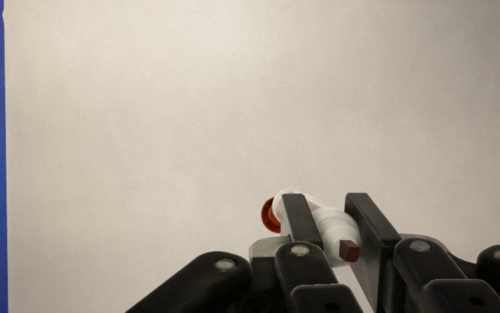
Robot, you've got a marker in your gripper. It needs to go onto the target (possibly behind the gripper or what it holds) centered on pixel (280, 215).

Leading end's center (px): x=290, y=206
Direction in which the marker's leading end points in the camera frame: [-0.06, -0.01, 1.00]
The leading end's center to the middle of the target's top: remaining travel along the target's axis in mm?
Can't tell exactly from nearly end-on: about 0 to 13 mm. A look from the side would help.
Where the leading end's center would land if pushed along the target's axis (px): x=290, y=206
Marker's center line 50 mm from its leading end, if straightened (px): x=300, y=218
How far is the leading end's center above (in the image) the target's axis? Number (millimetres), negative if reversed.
4.6
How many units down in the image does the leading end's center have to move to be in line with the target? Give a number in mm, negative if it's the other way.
4.6
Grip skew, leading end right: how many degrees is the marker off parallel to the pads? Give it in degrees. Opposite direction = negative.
0
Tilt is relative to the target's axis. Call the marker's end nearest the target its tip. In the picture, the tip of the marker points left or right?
left
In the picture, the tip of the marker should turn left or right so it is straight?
right
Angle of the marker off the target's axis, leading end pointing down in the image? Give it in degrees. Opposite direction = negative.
-1
